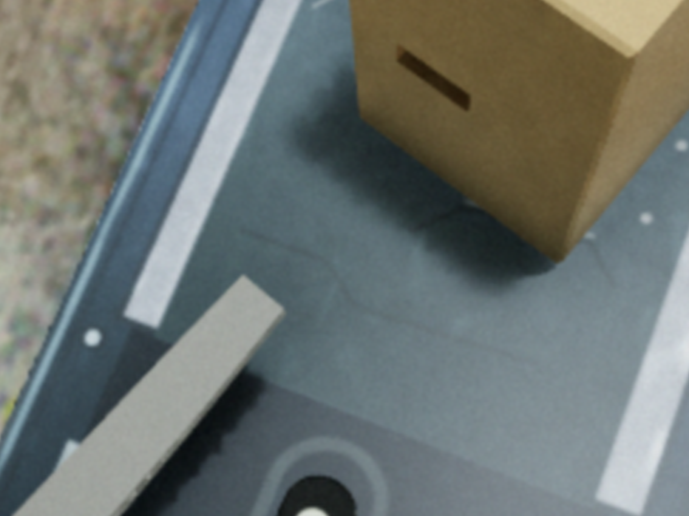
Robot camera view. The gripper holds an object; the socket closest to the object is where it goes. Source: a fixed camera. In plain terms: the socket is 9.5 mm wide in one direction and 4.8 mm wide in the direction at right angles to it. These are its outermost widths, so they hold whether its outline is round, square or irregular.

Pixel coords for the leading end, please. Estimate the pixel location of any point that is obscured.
(264, 294)
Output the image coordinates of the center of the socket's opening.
(432, 77)
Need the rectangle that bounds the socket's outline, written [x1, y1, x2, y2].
[396, 42, 470, 113]
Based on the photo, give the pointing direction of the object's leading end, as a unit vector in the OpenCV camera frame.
[0.66, -0.74, 0.09]
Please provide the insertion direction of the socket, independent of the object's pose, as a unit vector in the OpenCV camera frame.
[0.65, -0.74, 0.13]
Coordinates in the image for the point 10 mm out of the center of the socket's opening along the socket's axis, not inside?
(370, 149)
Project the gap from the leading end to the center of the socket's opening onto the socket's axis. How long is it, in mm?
28 mm
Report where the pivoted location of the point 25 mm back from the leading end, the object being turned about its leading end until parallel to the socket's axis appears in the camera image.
(101, 484)
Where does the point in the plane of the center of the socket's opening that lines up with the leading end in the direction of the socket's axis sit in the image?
(439, 91)
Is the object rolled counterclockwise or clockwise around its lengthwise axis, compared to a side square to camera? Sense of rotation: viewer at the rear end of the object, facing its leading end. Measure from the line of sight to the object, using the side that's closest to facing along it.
counterclockwise
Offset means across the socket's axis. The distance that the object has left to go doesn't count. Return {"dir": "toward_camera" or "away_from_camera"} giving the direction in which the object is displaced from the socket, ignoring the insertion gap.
{"dir": "away_from_camera"}
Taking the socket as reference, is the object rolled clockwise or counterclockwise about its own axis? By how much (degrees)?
counterclockwise, 4 degrees
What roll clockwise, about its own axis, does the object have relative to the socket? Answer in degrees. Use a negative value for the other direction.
-4
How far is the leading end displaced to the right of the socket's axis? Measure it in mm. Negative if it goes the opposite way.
1
